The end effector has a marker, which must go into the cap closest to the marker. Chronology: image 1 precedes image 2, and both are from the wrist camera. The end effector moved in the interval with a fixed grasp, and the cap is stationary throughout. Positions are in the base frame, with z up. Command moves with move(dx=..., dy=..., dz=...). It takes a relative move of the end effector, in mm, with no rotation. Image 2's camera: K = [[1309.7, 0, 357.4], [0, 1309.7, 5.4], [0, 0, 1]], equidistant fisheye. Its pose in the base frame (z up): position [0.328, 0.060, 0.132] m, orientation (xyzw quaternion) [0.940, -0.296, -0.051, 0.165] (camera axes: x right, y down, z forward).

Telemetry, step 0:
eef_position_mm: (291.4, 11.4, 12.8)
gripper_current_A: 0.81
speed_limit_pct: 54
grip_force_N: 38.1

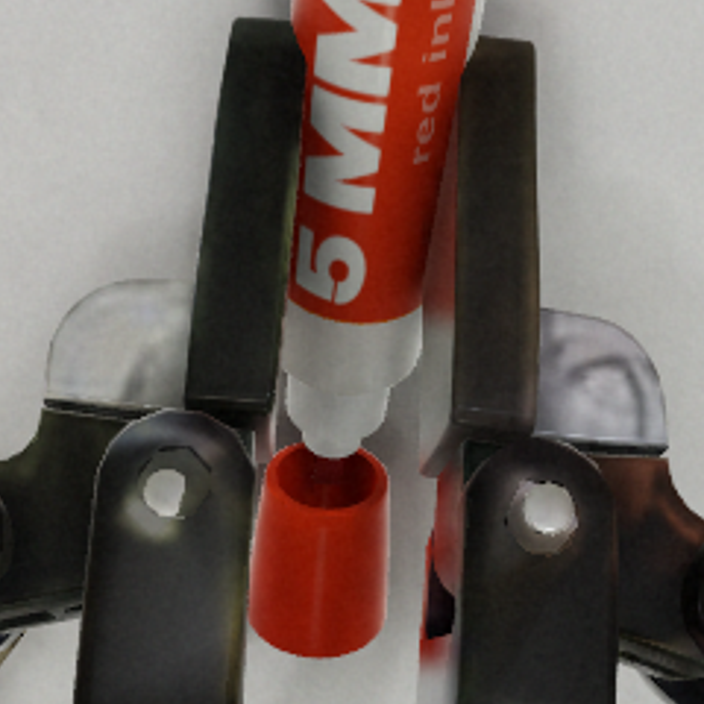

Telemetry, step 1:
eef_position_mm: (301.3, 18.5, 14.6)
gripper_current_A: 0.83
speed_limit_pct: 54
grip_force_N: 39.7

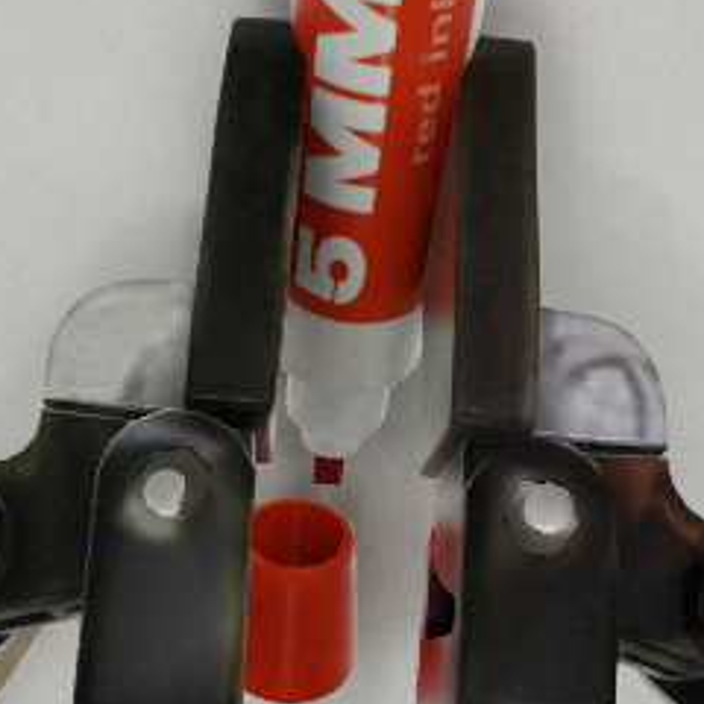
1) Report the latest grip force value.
39.7 N
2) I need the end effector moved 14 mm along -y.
move(dx=0.0, dy=-14.0, dz=0.0)
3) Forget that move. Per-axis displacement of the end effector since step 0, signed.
(9.9, 7.1, 1.8)
